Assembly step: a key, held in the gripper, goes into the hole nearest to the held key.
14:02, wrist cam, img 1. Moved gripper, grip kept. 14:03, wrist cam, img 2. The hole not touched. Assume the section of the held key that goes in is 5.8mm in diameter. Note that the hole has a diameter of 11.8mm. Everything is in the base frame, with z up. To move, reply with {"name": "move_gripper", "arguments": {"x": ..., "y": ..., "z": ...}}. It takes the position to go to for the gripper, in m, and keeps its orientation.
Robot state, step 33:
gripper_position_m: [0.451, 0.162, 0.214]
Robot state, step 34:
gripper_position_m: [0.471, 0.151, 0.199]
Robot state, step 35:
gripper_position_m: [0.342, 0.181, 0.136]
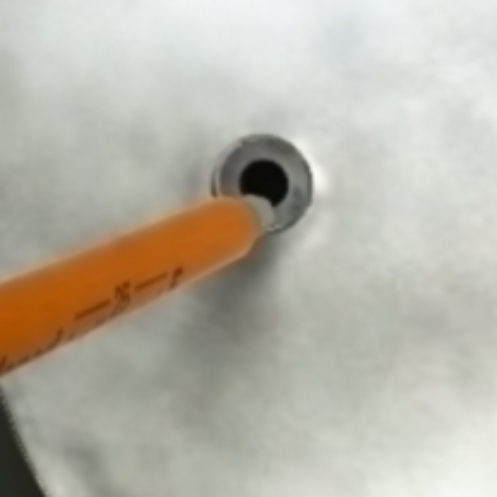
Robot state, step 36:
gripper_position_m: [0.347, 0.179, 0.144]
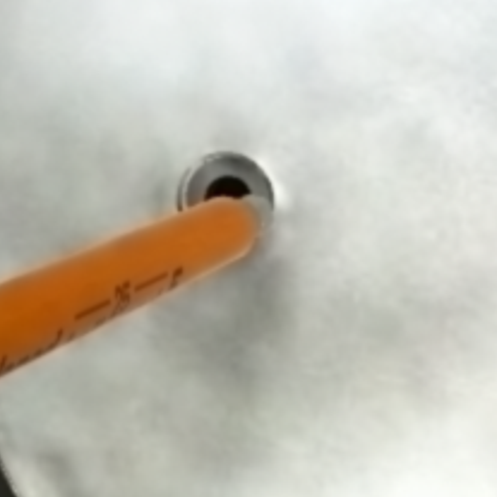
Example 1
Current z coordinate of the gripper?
0.144 m
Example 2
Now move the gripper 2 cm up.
{"name": "move_gripper", "arguments": {"x": 0.347, "y": 0.179, "z": 0.164}}
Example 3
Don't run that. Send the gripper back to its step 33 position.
{"name": "move_gripper", "arguments": {"x": 0.451, "y": 0.162, "z": 0.214}}
